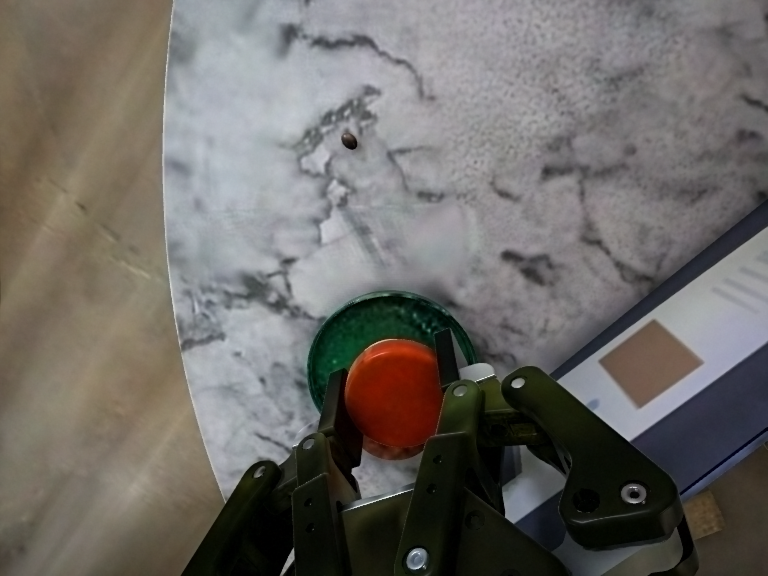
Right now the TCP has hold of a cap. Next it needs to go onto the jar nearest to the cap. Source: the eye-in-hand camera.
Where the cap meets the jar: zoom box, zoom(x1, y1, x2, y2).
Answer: zoom(230, 180, 540, 490)
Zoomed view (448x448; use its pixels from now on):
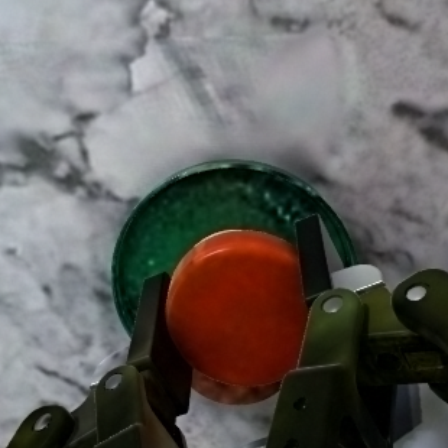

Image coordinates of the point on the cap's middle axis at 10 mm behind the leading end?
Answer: (244, 320)

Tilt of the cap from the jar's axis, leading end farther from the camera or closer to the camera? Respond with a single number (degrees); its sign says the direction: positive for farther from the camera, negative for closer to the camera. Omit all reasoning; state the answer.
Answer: -7

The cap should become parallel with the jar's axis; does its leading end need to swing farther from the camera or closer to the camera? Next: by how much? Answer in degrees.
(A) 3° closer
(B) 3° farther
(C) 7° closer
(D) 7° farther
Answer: D

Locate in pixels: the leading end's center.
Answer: (245, 300)

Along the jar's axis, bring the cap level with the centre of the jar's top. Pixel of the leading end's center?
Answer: (246, 281)

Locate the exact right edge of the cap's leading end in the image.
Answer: (324, 306)

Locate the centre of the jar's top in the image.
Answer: (236, 346)

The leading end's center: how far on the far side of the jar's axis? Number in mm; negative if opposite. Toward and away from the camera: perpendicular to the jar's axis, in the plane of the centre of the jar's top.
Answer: -21.3

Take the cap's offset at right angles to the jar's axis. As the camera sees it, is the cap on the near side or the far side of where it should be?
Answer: the near side

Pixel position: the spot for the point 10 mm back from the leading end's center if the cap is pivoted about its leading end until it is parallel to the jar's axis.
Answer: (244, 316)

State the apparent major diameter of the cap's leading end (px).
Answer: 154 px

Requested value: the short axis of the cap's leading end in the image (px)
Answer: 136 px

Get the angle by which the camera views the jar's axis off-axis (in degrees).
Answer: 28°

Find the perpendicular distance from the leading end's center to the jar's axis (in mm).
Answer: 21.4 mm
